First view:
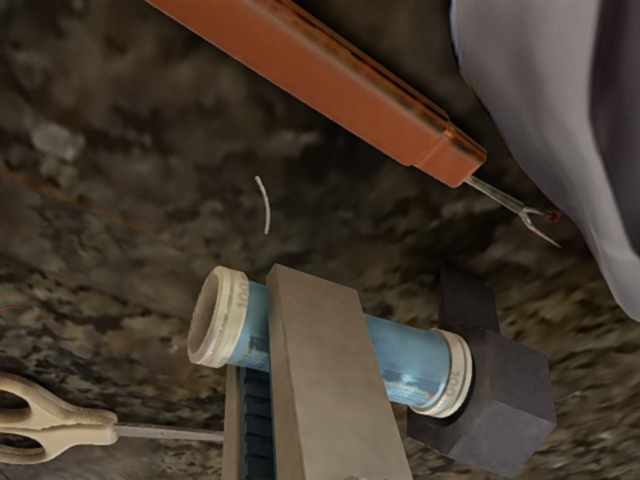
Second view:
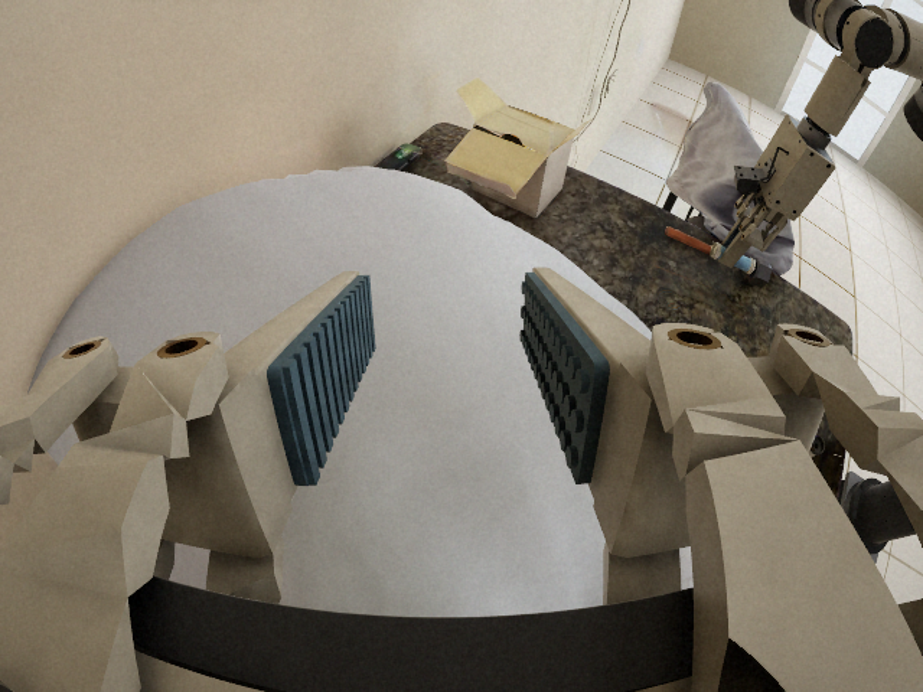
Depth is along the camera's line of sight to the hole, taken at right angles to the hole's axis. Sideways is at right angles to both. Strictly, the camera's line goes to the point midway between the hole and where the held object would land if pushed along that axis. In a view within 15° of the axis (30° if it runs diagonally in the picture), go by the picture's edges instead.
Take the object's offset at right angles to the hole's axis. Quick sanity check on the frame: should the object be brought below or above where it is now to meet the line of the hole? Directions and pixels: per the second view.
Below
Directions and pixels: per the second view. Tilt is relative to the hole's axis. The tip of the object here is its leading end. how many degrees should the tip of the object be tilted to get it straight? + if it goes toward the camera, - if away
+6°
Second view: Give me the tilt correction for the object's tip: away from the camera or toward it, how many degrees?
Toward the camera, 6°
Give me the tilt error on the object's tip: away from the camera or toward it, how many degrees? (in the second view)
Away from the camera, 6°
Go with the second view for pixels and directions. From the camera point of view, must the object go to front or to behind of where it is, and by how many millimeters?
To front, 2.4 mm
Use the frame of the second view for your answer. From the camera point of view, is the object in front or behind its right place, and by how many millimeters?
Behind, 2.4 mm
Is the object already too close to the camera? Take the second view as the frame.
No
